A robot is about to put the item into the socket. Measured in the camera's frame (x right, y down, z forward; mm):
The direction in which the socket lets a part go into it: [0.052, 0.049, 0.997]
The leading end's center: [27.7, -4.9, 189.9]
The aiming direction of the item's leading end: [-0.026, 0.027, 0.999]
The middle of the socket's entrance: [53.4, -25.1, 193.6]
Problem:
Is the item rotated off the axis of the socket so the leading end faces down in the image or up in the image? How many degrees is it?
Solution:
up, 1 degree

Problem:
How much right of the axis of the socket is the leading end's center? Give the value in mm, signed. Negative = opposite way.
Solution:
-26

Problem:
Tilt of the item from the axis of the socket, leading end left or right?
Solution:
left

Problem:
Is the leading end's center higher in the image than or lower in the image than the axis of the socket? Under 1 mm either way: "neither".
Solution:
lower
